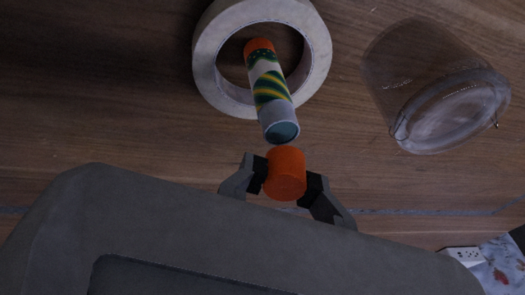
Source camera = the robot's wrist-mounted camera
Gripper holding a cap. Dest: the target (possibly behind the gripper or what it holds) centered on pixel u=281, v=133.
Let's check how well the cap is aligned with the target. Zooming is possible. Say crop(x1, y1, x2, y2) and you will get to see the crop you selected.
crop(220, 100, 330, 210)
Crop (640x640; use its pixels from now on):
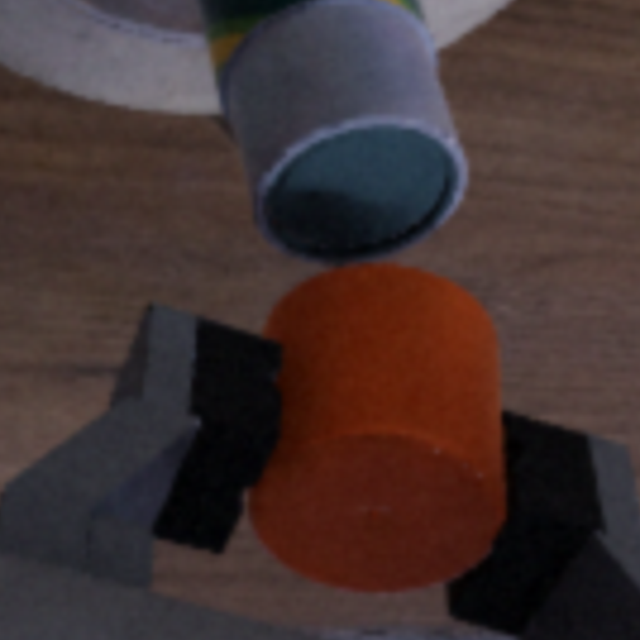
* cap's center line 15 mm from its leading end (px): (376, 451)
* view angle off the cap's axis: 46°
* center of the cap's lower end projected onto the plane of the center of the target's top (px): (355, 263)

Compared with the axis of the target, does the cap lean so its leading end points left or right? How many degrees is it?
12° right

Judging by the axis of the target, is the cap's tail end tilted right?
no
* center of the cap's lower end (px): (378, 349)

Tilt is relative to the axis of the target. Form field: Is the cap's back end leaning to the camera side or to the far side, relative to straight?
The back end leans 10° to the camera side.

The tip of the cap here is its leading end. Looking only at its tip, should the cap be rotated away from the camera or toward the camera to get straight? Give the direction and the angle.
Toward the camera, 10°
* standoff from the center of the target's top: 12.8 mm
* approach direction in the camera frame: [-0.17, -0.76, 0.63]
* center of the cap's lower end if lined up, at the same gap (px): (385, 284)
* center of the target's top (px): (361, 196)

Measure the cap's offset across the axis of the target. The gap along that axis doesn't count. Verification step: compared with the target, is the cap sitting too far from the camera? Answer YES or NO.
YES

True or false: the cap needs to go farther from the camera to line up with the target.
False
